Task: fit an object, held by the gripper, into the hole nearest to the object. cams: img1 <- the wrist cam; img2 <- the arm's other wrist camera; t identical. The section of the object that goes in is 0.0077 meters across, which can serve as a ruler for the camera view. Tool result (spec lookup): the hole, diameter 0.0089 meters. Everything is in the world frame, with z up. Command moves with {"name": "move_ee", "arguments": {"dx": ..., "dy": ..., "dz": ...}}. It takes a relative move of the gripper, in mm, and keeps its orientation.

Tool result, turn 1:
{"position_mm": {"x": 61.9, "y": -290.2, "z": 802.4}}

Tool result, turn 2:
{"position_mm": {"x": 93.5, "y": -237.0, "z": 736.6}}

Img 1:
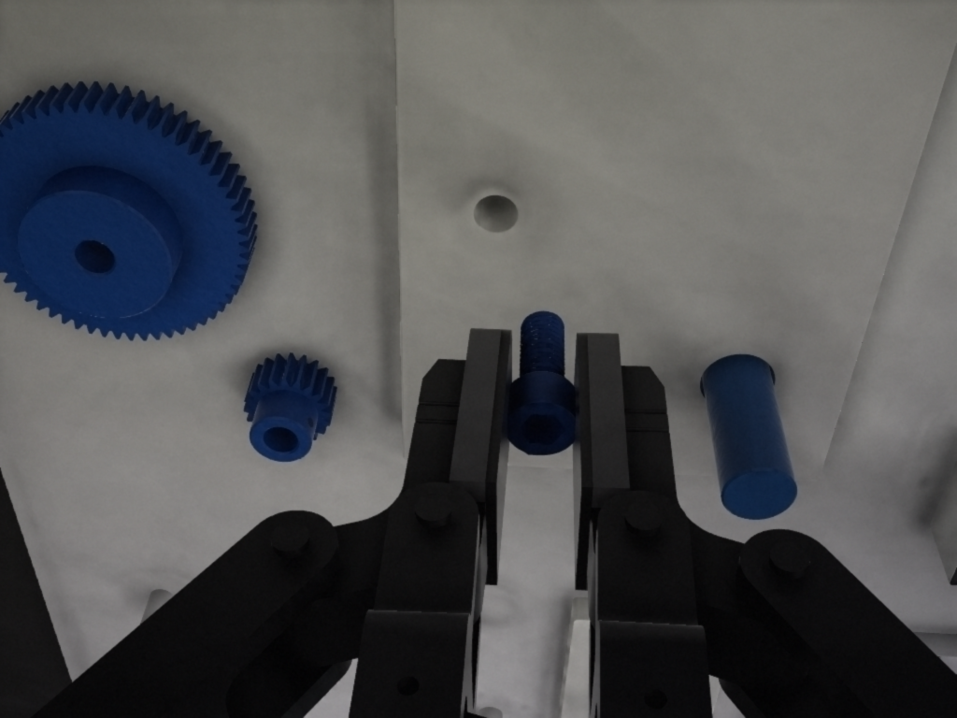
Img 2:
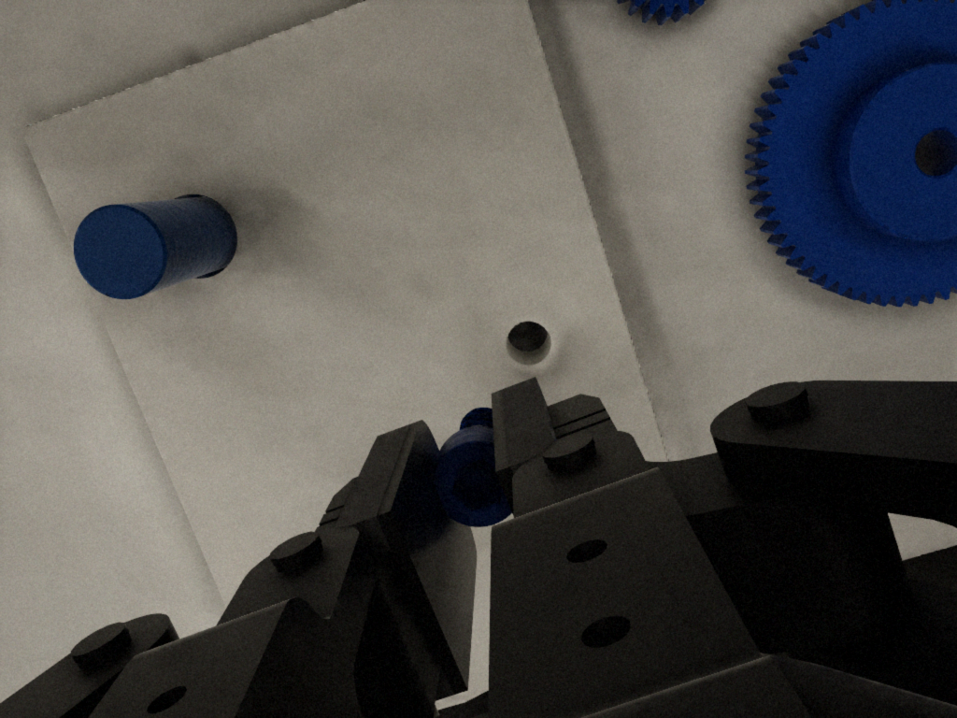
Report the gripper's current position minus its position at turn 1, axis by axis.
{"x": 31.6, "y": 53.2, "z": -65.8}
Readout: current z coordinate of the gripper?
736.6 mm
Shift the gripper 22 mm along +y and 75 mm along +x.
{"name": "move_ee", "arguments": {"dx": 75.0, "dy": 22.0, "dz": 0.0}}
